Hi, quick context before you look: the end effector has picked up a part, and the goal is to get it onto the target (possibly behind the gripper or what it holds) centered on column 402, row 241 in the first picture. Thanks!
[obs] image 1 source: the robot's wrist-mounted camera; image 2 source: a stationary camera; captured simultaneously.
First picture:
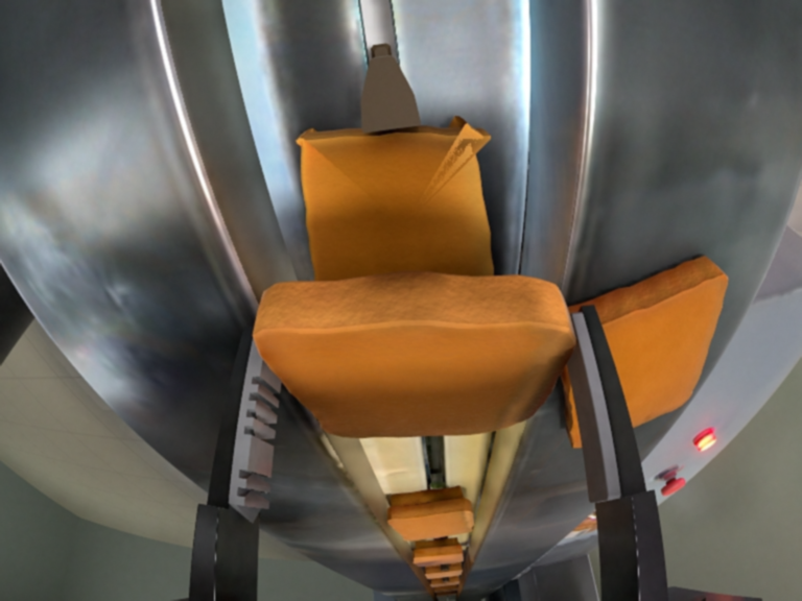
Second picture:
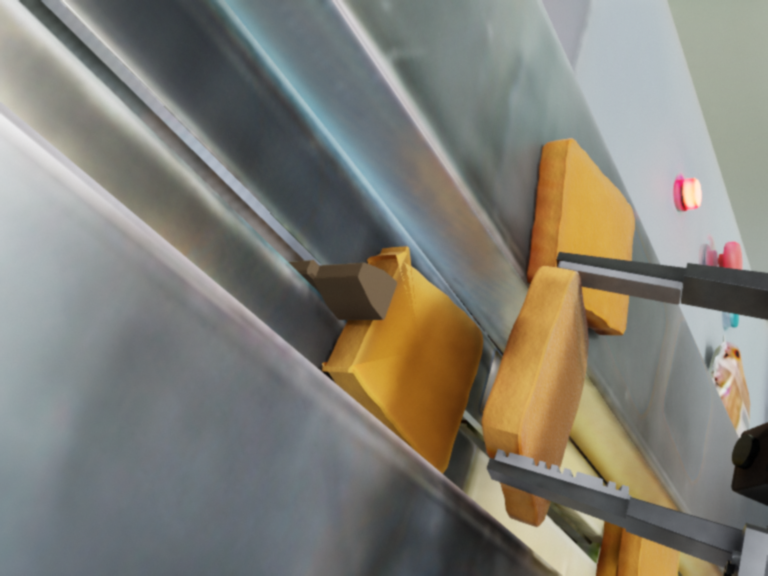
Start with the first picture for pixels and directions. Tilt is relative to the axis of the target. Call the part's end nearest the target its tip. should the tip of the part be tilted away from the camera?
yes
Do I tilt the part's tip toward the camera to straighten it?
No.
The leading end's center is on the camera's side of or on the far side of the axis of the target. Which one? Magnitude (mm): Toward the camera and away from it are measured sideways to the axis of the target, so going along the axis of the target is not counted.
Far side, 26.3 mm
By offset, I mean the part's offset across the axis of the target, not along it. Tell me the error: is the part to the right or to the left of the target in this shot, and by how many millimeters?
To the right, 2.4 millimeters
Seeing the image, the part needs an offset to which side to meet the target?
The left
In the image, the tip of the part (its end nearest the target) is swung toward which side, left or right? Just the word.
right
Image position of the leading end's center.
(423, 363)
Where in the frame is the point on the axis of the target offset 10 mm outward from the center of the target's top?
(403, 257)
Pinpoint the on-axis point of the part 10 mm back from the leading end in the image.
(424, 392)
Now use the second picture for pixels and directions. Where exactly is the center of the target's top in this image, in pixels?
(426, 358)
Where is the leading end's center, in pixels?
(526, 389)
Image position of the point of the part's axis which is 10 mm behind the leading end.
(551, 395)
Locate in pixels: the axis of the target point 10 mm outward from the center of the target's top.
(448, 359)
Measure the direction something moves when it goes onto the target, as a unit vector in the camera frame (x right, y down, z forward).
[-0.80, 0.03, 0.60]
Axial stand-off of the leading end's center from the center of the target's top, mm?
30.8 mm
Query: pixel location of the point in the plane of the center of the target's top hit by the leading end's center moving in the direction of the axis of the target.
(458, 385)
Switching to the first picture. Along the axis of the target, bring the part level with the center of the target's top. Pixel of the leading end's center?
(415, 300)
